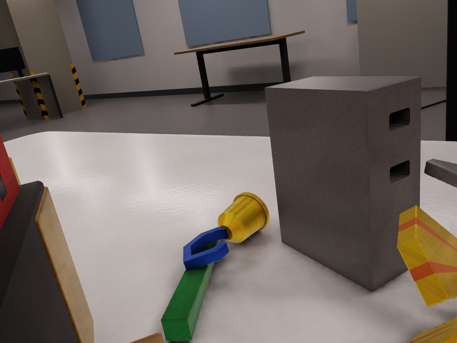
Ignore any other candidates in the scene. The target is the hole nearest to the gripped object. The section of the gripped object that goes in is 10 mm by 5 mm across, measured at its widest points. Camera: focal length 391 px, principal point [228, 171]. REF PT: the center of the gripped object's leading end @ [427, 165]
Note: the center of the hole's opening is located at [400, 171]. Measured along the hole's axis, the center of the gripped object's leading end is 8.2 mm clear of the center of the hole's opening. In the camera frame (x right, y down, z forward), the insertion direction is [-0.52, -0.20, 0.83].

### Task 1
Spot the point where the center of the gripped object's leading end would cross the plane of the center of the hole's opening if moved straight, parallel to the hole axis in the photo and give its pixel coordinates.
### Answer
[405, 161]

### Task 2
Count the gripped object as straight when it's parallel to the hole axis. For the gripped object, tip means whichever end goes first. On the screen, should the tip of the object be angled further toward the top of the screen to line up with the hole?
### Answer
No

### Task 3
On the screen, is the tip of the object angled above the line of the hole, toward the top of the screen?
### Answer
Yes

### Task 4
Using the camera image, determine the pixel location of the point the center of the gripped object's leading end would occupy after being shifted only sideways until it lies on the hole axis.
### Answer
[421, 176]

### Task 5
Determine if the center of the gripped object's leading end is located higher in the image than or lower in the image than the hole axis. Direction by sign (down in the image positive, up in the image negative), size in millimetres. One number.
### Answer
-4.1

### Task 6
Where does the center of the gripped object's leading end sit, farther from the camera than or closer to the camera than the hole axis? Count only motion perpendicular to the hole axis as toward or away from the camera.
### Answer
Farther

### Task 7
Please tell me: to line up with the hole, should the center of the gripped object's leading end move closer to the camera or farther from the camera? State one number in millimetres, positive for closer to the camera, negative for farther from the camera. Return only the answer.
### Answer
1.9

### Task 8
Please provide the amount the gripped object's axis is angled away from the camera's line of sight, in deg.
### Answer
65°

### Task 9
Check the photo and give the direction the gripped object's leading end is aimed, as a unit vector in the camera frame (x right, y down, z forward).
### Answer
[-0.57, -0.31, 0.76]

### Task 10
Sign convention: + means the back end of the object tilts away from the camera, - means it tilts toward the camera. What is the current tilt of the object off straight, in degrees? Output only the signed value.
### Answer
+5

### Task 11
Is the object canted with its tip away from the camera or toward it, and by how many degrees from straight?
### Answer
Tip toward the camera, 5°

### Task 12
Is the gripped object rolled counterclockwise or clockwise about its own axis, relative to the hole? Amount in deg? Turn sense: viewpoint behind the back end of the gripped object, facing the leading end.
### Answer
Clockwise, 6°

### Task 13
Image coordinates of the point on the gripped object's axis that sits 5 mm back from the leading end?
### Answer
[441, 170]
